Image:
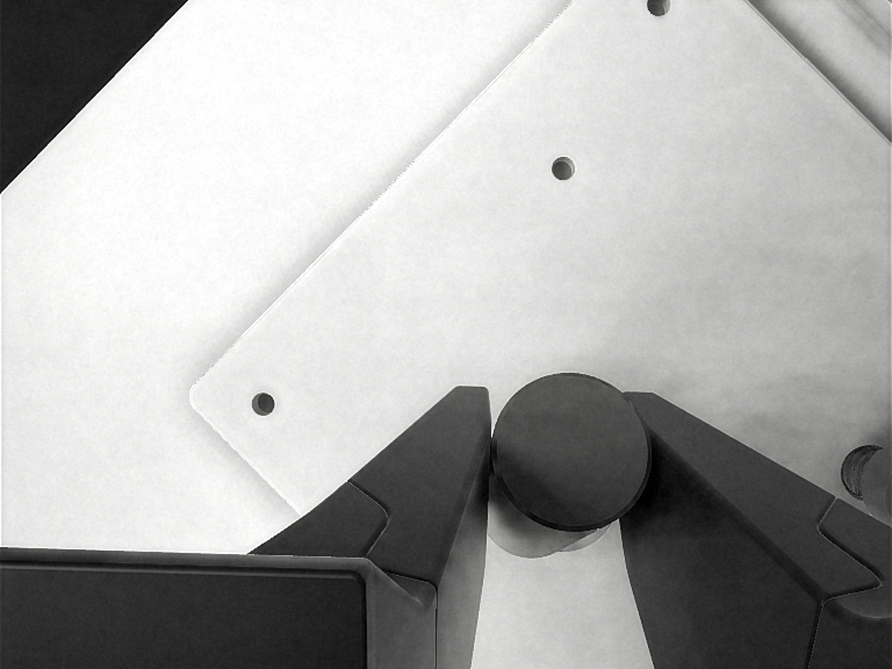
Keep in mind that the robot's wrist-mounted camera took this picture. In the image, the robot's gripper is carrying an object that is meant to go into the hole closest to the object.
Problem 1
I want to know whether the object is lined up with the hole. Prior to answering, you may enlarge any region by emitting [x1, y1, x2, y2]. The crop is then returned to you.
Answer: [390, 279, 780, 669]
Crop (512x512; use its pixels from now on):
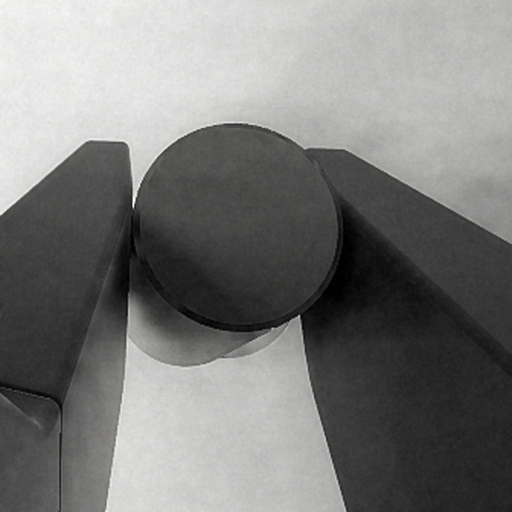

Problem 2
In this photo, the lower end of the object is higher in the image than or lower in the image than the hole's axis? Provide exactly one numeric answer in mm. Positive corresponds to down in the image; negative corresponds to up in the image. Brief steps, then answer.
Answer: Leading end at [183, 295], hole at [227, 288]
Gap along the axis ≈ 8.7 mm
Pushed straight in, it lands at [178, 281]
Its miss has a component of 6.8 px up in the image
Scale that way ≈ 8.09 px/mm
Offset = 6.8 / 8.09 = 0.8 mm
So: -0.8

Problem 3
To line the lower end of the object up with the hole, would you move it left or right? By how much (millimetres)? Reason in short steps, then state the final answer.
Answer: Leading end at [183, 295], hole at [227, 288]
Gap along the axis ≈ 8.7 mm
Pushed straight in, it lands at [178, 281]
Its miss has a component of 49.1 px left
Scale that way ≈ 8.13 px/mm
Offset = 49.1 / 8.13 = 6.0 mm
So: 6.0 mm right

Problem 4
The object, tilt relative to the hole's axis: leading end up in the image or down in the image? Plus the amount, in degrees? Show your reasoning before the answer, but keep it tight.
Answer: Leading end at [183, 295]
30 mm back along its center line: [211, 259]
If it were straight, that would be at [208, 363]
The difference has a component of 100.5 px up in the image
At about 10.93 px/mm, that's 100.5 / 10.93 = 9.2 mm
Its back end leans asin(9.2 / 30) = 18° that way, so its leading end points down in the image
So: 18° down

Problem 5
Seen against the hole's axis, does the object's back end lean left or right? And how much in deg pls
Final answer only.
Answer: 1° right

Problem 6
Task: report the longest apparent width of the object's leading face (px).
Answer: 142

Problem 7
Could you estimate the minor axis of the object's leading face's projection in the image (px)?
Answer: 137

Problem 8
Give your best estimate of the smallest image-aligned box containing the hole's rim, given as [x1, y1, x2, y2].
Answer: [158, 218, 297, 357]

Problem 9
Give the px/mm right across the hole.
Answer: 8.1

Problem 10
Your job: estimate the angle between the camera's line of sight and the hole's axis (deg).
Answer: 13

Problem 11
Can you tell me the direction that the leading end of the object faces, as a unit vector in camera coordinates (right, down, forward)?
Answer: [0.00, 0.29, 0.96]
